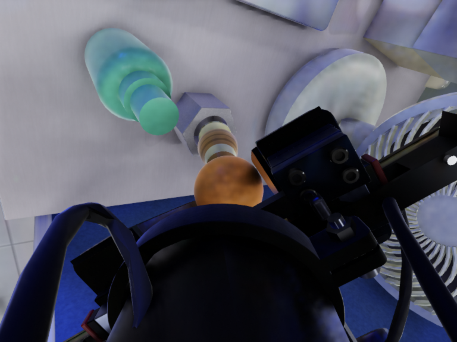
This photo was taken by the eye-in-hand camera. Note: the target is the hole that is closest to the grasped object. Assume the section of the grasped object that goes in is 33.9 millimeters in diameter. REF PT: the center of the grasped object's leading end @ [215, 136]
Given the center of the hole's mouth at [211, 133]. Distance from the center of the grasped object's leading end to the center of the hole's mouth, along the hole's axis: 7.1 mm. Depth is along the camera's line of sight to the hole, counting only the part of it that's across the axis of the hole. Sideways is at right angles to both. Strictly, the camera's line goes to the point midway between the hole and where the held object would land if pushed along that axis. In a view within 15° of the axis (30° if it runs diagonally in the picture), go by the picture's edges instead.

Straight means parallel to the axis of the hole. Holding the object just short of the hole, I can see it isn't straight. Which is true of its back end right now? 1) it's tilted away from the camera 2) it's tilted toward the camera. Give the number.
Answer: 2
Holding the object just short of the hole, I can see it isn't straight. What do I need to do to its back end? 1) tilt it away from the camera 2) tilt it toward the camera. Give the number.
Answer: 1
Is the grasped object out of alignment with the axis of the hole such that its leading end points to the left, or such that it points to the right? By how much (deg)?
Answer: 13° right
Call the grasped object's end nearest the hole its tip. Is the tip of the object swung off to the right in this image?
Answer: Yes.
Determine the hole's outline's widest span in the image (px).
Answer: 37
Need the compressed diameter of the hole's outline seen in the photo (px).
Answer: 30
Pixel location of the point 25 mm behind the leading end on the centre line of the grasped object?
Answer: [218, 149]
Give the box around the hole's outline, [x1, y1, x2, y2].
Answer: [193, 115, 227, 149]
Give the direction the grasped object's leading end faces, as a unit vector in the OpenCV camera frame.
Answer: [-0.15, -0.53, 0.83]
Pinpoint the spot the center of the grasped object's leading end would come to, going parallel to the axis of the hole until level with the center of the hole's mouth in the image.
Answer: [211, 133]
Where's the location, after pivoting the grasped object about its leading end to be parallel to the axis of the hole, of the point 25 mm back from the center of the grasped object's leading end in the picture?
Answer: [228, 150]
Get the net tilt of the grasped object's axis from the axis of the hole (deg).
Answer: 21
